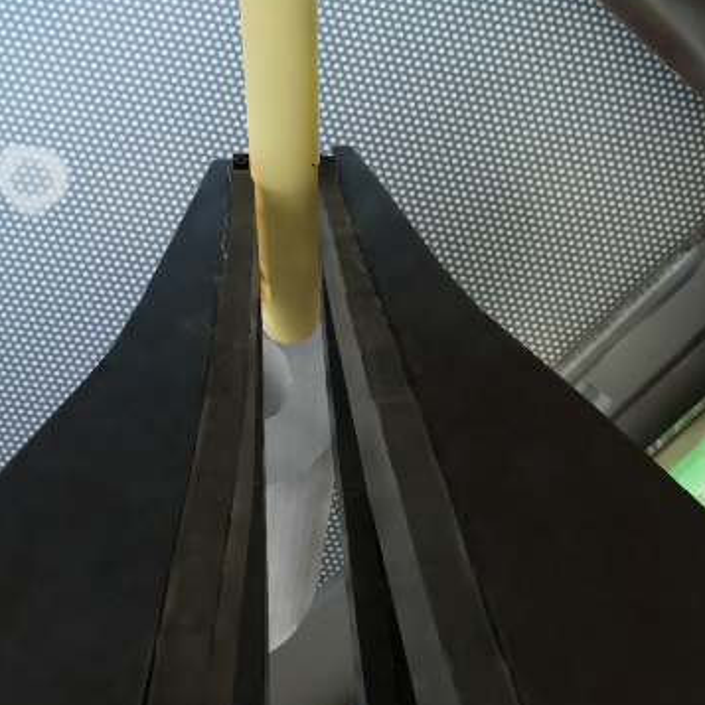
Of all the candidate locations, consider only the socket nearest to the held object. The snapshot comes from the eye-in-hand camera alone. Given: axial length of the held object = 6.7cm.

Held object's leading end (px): (290, 324)
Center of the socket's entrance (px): (247, 376)
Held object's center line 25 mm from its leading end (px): (285, 187)
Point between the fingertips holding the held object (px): (285, 193)
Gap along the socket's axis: 16 mm
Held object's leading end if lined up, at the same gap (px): (253, 303)
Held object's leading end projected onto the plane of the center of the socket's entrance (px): (282, 398)
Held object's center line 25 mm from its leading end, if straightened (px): (305, 184)
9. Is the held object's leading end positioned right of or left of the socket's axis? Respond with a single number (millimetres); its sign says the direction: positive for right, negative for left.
5
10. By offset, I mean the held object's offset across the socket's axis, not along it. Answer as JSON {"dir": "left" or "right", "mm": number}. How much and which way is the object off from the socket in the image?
{"dir": "right", "mm": 5}
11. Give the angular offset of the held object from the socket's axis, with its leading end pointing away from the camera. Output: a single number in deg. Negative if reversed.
1
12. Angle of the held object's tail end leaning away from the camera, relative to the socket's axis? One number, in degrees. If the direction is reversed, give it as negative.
-1
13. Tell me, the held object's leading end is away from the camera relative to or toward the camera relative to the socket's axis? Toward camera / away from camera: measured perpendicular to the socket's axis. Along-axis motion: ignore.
Toward
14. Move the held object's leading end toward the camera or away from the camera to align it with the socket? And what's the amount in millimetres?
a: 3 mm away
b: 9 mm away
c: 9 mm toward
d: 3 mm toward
a
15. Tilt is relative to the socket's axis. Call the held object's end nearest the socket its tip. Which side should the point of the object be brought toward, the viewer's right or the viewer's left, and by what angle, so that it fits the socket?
The viewer's left, 5°
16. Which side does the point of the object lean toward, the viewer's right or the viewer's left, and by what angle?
The viewer's right, 5°
